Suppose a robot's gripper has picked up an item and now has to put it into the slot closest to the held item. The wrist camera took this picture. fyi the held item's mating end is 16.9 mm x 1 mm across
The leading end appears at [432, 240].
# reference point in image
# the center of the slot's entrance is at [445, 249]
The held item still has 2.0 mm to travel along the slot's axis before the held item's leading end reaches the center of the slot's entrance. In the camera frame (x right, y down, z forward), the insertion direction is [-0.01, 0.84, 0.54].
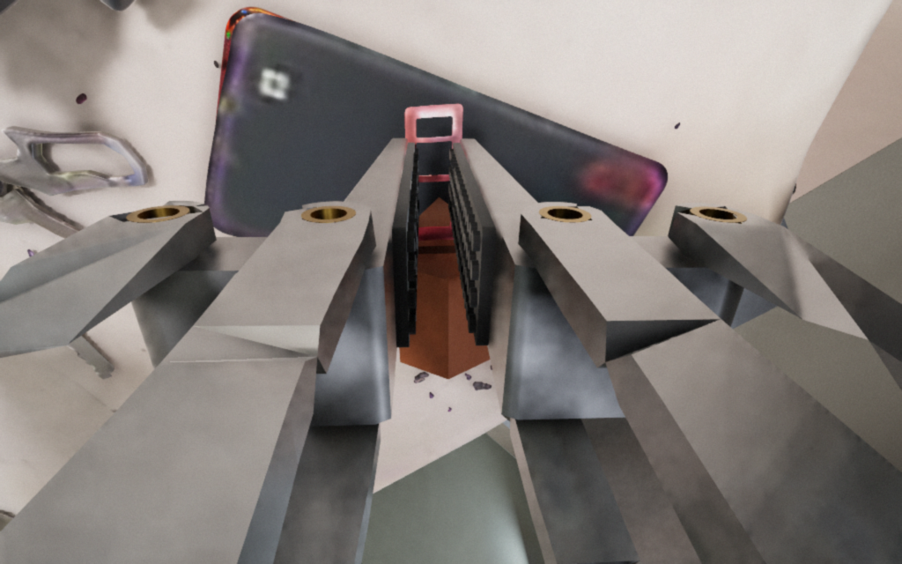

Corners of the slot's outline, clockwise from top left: [411, 246], [477, 244], [479, 252], [411, 254]
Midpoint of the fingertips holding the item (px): [433, 179]
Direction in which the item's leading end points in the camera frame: [0.00, 0.92, 0.39]
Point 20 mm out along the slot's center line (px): [445, 187]
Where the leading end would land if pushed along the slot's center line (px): [432, 246]
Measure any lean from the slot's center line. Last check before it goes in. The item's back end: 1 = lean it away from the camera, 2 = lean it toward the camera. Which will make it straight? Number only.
2
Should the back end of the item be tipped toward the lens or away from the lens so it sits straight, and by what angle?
Toward the lens, 9.4°
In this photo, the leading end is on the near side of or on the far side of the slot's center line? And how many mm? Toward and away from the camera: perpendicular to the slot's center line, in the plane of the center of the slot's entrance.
2.1 mm to the far side
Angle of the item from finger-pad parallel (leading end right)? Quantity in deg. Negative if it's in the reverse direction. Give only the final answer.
1.2
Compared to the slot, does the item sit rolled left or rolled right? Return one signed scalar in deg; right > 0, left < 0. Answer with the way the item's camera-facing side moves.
-0.9
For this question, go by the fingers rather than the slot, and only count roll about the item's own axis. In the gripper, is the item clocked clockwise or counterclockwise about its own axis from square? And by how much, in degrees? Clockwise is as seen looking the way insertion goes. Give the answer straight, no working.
0.2 deg clockwise
